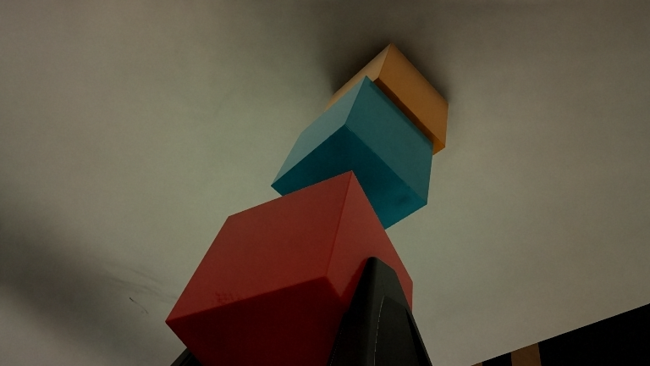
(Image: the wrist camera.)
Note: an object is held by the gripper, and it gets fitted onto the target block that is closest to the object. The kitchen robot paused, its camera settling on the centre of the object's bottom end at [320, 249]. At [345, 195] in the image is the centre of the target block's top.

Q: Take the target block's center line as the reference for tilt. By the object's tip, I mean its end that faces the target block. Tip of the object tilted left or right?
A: Left
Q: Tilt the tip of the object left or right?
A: Right
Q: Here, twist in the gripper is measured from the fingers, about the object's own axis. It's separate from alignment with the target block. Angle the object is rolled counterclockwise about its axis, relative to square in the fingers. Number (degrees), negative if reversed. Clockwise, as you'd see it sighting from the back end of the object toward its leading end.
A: -2
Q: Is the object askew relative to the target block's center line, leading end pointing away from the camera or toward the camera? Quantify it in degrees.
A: away, 5 deg
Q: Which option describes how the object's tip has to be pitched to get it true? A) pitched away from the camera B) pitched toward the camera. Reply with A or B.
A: B
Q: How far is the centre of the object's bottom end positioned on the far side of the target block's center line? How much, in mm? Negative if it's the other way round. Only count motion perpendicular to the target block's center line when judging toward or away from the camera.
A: -5.8
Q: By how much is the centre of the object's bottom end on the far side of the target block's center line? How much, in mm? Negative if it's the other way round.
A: -5.8
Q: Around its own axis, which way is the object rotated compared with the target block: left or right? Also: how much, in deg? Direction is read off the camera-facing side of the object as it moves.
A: right, 18 deg
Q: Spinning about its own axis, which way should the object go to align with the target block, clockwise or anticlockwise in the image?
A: It should go anticlockwise.
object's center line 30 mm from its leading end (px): [297, 330]
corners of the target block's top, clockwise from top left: [269, 186], [344, 123], [428, 204], [346, 253]
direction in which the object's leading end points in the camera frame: [0.17, -0.51, 0.84]
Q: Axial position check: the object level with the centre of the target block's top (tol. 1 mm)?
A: no
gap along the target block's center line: 34.4 mm
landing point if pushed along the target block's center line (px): [345, 180]
